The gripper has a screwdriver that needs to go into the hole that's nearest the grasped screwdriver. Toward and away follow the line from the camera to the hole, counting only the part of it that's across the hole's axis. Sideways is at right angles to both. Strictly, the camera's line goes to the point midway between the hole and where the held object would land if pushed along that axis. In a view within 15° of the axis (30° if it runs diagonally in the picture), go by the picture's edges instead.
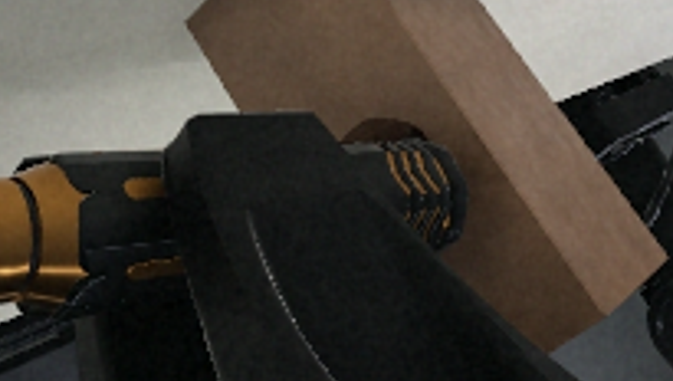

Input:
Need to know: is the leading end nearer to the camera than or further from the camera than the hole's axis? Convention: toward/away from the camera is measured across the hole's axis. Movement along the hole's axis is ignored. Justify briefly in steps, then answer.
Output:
Leading end at [425, 198], hole at [386, 185]
Gap along the axis ≈ 4.7 mm
Pushed straight in, it lands at [438, 193]
Its miss has a component of 46.0 px nearer to the camera
Scale that way ≈ 5.07 px/mm
Offset = 46.0 / 5.07 = 9.1 mm
So: nearer
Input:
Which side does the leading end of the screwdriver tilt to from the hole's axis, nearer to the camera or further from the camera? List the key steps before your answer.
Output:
If it were straight, the screwdriver would be seen about 30° from end-on
It's seen about 41° from end-on
Its rear end leans 41 - 30 = 11° further from the camera, so its leading end points nearer to the camera
So: nearer
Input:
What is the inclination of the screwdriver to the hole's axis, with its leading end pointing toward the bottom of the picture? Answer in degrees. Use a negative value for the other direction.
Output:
9
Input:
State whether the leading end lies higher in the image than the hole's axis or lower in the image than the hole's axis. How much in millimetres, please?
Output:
lower, 4.0 mm
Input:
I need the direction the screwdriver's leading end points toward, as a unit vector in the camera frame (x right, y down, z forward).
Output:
[0.66, 0.07, 0.75]
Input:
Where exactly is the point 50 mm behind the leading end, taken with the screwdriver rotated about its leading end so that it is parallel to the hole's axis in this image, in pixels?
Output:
[224, 272]
